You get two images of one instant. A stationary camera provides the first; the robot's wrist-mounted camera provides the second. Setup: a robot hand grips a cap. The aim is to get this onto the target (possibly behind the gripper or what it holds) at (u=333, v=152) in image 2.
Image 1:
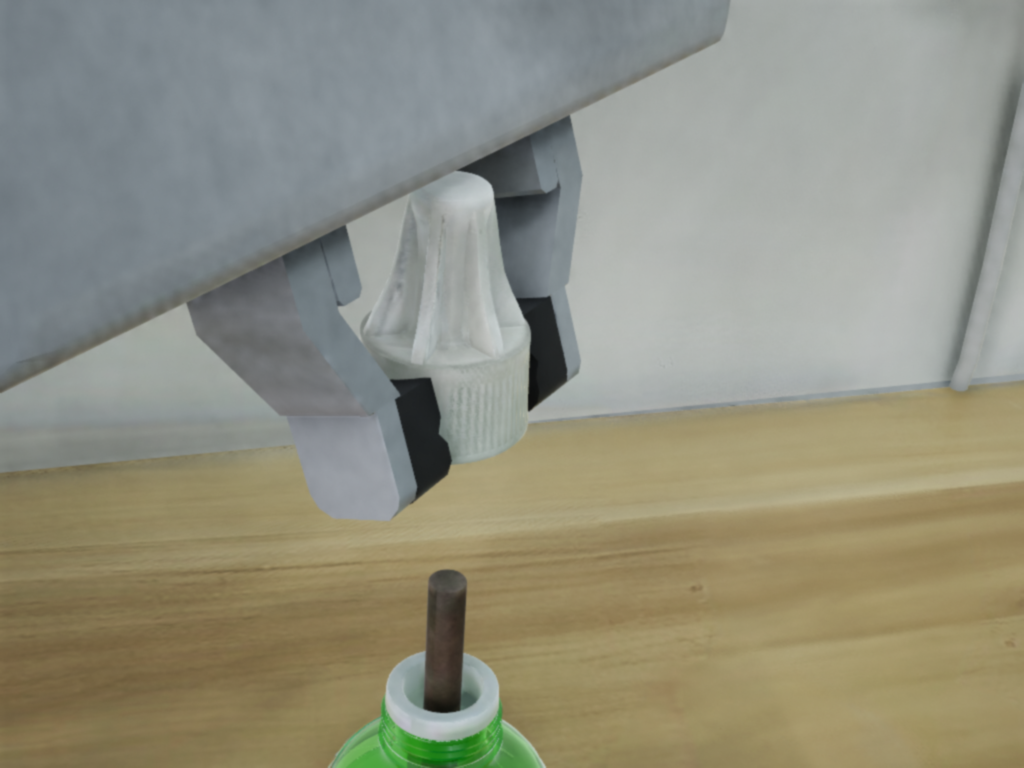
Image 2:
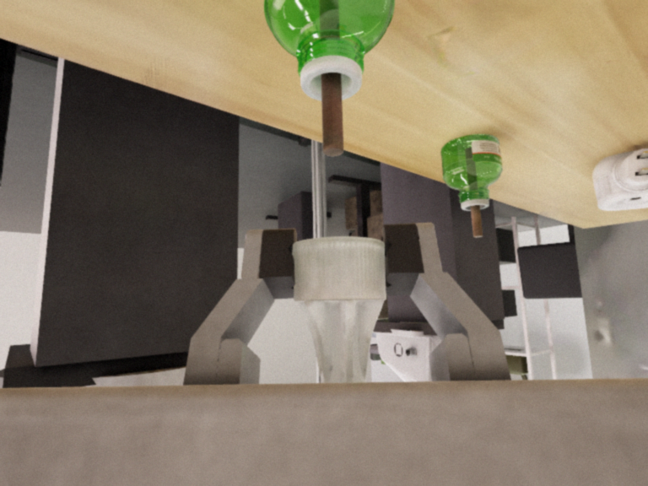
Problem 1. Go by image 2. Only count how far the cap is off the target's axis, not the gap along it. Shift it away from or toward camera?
Away
